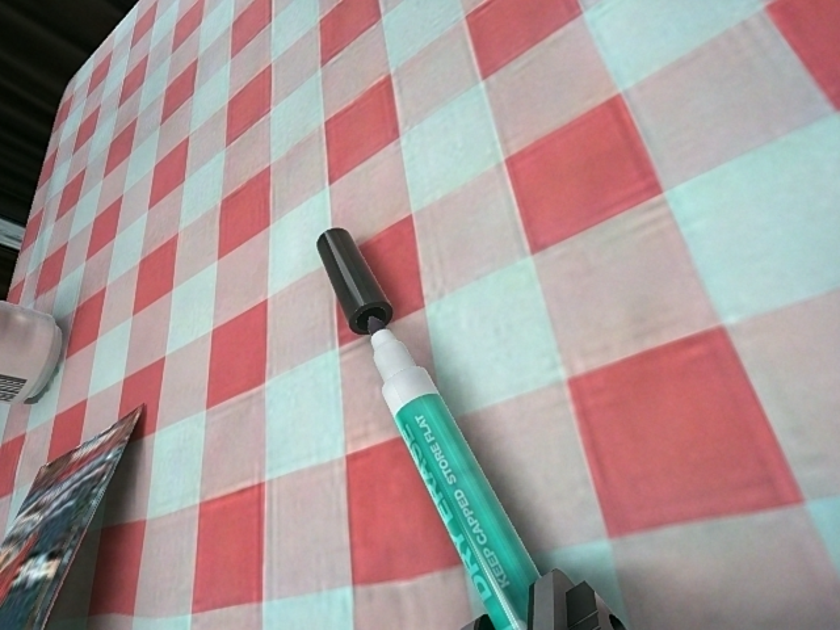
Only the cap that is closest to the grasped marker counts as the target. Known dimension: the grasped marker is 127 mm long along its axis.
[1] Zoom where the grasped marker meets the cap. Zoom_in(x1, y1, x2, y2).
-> zoom_in(280, 240, 420, 380)
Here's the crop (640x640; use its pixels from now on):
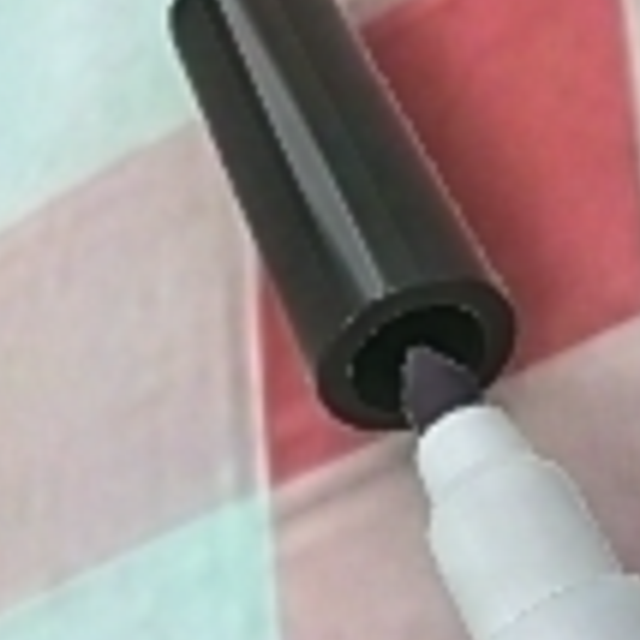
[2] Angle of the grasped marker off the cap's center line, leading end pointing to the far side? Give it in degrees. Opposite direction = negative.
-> -4.1
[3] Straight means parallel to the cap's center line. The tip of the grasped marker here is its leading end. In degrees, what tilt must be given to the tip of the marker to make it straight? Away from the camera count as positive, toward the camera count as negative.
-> +4.1°
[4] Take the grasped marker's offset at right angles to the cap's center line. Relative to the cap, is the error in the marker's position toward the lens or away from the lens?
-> Toward the lens
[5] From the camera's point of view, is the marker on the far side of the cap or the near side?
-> The near side
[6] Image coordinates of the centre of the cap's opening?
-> x=419, y=359
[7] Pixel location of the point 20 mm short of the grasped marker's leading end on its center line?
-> x=529, y=569
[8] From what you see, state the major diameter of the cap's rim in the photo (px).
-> 145 px
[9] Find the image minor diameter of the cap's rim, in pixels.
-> 91 px
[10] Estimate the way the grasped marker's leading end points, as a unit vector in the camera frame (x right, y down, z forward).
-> [-0.43, -0.72, 0.54]
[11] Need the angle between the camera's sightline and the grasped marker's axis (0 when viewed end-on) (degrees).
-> 54.7°
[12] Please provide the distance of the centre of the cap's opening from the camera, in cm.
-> 18.5 cm
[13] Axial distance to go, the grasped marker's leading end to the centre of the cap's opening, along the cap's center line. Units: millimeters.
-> 7.2 mm
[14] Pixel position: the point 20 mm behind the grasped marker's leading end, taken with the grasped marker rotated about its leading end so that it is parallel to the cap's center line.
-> x=519, y=561
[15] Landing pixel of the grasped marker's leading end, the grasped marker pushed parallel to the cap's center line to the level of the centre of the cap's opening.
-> x=383, y=282
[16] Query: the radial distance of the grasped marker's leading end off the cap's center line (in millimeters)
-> 9.8 mm
